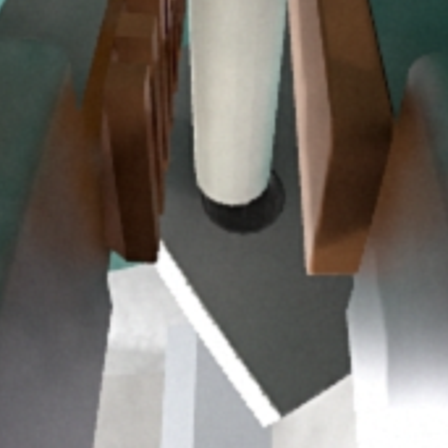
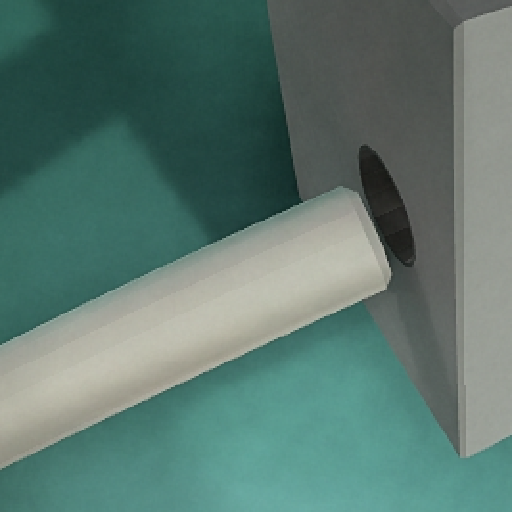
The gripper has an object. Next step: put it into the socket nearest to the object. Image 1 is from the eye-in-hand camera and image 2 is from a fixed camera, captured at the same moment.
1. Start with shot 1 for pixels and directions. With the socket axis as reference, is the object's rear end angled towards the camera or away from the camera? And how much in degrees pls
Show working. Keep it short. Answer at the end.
Leading end at (232,176)
30 mm back along its center line: (236,46)
If it were straight, that would be at (235,82)
The difference has a component of 37.4 px away from the camera
At about 7.58 px/mm, that's 37.4 / 7.58 = 4.9 mm
Its rear end leans asin(4.9 / 30) = 9° that way, so its leading end points towards the camera
Answer: 9 deg away

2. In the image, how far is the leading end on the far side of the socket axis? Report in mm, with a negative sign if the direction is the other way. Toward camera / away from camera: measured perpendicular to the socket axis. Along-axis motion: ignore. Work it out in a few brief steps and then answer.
Shot 1: leading end at (232,176), socket at (243,195)
Shot 2: leading end at (373,233), socket at (385,206)
Let g be the gap along the axis, d the offset away from shot 1's camera, and s the offset to the right in shot 1
s ≈ -1.7 mm
In shot 1 it looks 2.7 mm out along the axis: 0.33 g + 0.94 d + 0.02 s = 2.7
In shot 2 it looks 2.0 mm out along the axis: 0.97 g + 0.25 d + 0.02 s = 2.0
Solving: g = 1.5 mm, d = 2.4 mm
Answer: 2.4
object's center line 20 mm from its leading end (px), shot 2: (180,320)
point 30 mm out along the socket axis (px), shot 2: (83,337)
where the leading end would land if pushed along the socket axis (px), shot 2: (387,227)
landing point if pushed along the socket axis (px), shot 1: (232,180)

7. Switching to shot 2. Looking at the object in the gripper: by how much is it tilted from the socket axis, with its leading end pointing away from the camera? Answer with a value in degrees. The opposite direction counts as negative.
-9
